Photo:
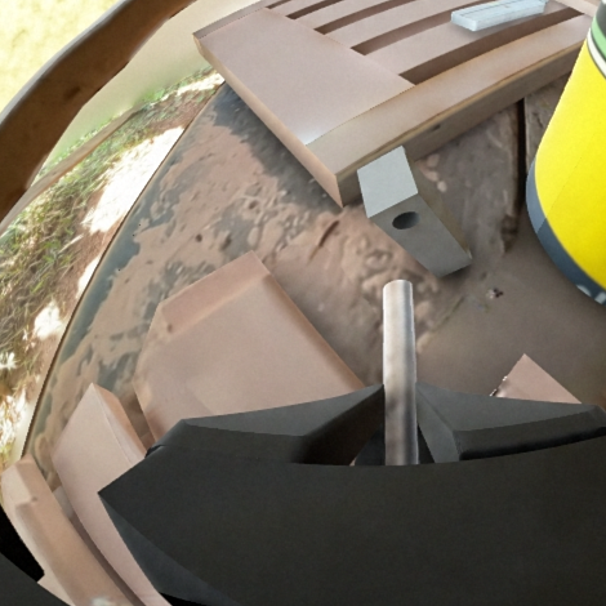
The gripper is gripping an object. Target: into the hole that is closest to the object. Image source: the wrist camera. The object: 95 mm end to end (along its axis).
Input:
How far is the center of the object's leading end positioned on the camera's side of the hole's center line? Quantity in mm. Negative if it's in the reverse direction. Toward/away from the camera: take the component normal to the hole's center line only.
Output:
-0.1
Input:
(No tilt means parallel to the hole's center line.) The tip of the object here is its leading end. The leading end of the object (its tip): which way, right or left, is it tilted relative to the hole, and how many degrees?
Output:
Right, 8°
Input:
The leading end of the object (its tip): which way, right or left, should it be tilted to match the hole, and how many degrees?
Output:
Left, 8°
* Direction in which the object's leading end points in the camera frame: [0.01, -0.73, 0.69]
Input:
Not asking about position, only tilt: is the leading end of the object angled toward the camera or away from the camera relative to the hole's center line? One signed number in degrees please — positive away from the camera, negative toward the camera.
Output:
+13
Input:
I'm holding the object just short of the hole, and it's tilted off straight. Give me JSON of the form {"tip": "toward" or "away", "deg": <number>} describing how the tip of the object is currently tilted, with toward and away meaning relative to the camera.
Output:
{"tip": "away", "deg": 13}
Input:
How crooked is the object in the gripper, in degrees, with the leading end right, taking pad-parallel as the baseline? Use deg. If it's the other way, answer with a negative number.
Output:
0
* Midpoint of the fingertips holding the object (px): [400, 402]
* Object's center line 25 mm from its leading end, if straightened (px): [413, 350]
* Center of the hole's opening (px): [406, 220]
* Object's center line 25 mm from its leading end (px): [400, 346]
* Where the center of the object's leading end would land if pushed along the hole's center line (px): [383, 227]
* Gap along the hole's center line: 27.4 mm
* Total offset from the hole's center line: 9.8 mm
